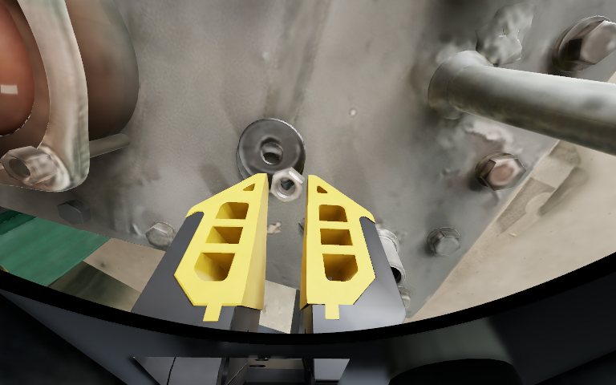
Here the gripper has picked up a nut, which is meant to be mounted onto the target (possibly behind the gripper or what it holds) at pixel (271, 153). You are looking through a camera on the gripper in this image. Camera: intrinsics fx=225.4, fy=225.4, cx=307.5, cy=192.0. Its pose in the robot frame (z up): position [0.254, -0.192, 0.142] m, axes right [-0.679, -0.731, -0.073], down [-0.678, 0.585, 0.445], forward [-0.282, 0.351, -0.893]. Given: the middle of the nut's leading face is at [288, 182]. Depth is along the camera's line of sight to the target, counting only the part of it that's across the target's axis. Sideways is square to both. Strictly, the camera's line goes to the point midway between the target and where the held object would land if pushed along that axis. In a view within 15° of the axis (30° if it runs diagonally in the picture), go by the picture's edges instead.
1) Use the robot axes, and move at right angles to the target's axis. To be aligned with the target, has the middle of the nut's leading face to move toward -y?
No

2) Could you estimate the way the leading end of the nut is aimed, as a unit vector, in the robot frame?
[-0.08, 0.05, -1.00]

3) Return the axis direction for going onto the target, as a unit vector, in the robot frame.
[0.00, 0.00, -1.00]

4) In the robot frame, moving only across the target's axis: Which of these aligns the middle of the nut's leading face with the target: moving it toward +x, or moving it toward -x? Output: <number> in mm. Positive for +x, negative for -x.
14.8
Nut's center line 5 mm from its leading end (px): [287, 186]
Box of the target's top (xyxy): [237, 118, 305, 185]
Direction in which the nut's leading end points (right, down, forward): [0.09, -0.36, 0.93]
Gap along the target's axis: 31.2 mm
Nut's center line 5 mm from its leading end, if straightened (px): [287, 187]
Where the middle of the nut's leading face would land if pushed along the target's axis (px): [296, 163]
